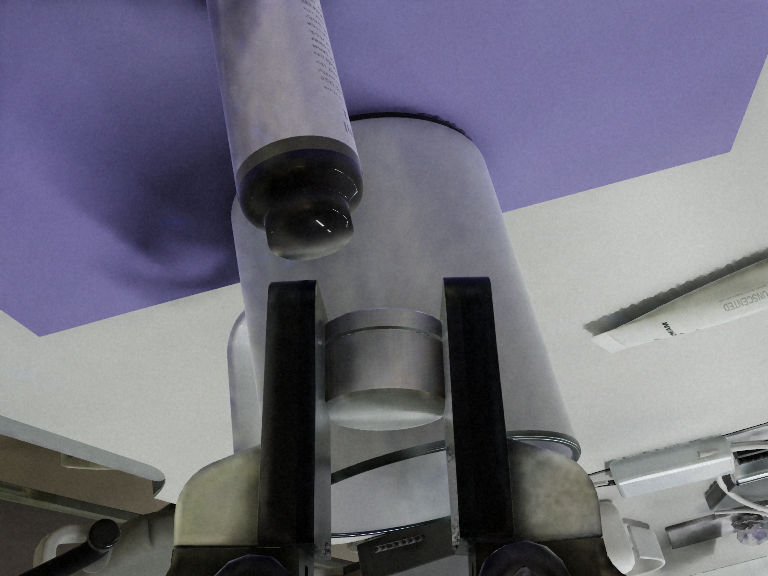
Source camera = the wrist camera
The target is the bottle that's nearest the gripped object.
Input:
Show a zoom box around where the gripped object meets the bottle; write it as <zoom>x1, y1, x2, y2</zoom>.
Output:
<zoom>200, 110, 540, 450</zoom>
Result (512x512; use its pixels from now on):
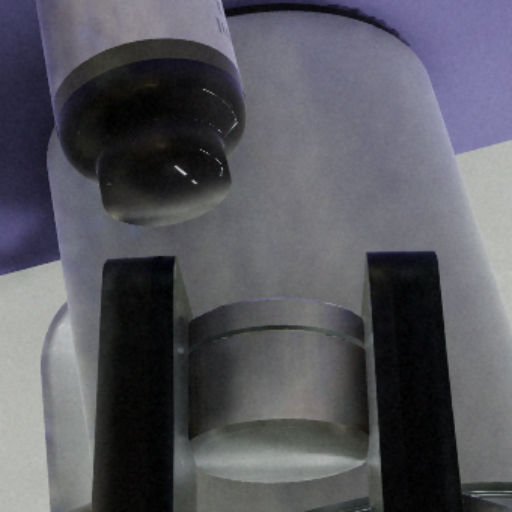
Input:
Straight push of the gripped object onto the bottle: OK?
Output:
No. Swing the gripped object's rear end 10° right, pivoting on its leading end. Shift the gripped object 9 mm left and 4 mm away from the camera. Then guide it straight on.
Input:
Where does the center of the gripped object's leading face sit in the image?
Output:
x=275, y=338
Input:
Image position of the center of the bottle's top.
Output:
x=167, y=192
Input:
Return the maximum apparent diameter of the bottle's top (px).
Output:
132 px
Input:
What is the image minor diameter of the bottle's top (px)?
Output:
69 px
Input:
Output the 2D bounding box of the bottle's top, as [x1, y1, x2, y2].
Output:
[101, 154, 231, 226]
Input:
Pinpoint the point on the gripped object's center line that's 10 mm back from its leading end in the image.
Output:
x=278, y=423
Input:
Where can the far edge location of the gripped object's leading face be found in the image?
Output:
x=280, y=375
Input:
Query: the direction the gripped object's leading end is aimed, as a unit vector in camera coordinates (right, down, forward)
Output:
[-0.03, -0.89, 0.46]
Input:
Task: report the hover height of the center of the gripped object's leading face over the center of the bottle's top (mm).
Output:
24 mm
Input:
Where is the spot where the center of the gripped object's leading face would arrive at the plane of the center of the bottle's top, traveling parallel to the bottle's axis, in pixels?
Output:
x=233, y=158
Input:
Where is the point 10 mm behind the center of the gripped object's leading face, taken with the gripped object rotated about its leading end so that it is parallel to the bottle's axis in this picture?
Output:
x=294, y=421
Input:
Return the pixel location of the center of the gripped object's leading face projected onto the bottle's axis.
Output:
x=202, y=369
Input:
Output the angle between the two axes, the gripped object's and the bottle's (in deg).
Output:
10°
